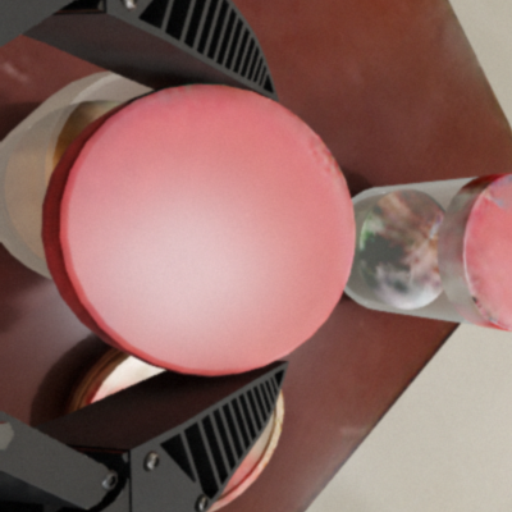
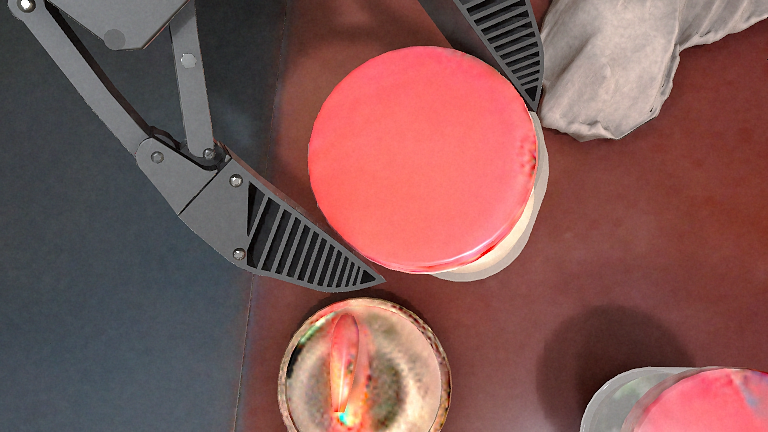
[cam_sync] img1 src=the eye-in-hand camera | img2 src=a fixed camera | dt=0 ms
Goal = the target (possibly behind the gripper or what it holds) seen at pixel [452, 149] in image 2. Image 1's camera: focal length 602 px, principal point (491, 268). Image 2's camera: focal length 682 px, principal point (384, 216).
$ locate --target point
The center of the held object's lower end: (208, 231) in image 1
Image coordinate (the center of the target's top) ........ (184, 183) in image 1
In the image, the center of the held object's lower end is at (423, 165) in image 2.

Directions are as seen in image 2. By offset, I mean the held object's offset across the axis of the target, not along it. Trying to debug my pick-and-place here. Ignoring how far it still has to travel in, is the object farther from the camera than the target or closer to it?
Closer
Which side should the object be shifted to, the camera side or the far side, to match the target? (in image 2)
The far side, 8.4 mm.
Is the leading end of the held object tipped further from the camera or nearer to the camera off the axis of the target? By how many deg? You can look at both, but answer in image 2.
1° further
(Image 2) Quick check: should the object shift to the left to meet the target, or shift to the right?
It should shift to the right.
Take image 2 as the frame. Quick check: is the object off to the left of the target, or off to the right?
It's off to the left.
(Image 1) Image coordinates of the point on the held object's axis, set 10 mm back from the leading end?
(223, 231)
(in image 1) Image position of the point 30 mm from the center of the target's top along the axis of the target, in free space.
(226, 175)
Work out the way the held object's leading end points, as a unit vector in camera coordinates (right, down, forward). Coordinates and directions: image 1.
[-0.72, -0.05, 0.69]
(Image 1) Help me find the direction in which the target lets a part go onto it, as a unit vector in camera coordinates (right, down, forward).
[-0.70, -0.04, 0.71]
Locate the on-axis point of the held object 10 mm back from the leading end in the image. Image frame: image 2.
(421, 157)
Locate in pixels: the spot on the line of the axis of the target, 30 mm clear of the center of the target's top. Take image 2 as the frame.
(448, 120)
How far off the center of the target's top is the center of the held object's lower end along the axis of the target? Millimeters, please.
16.0 mm
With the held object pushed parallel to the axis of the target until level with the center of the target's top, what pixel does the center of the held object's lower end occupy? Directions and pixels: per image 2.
(427, 178)
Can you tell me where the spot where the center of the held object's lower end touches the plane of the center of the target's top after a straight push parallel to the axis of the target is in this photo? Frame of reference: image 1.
(187, 231)
